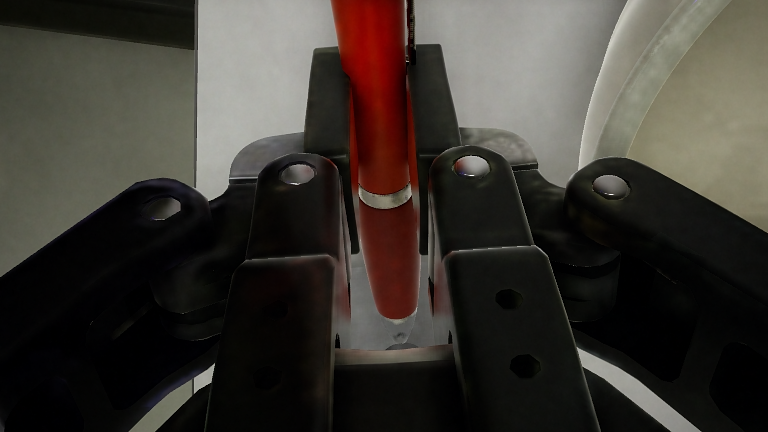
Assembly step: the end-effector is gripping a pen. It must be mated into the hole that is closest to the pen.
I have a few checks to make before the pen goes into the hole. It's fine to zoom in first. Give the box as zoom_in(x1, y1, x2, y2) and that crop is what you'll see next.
zoom_in(300, 230, 480, 410)
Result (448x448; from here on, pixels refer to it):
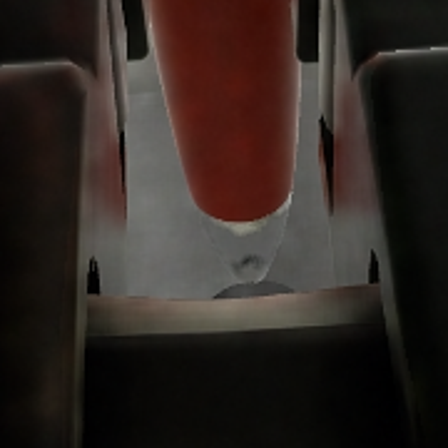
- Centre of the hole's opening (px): (255,324)
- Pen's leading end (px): (249,273)
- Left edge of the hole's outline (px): (198,331)
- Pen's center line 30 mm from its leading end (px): (230,75)
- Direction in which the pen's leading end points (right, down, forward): [0.07, 0.72, 0.69]
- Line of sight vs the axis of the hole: 39.8 deg
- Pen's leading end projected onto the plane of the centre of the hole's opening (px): (255,321)
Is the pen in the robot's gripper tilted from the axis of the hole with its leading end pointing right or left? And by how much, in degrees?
Left, 1.0 deg
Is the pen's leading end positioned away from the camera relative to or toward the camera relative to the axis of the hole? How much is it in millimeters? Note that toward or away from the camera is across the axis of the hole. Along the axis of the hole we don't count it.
Away, 0.4 mm
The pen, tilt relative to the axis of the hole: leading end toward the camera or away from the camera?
Away
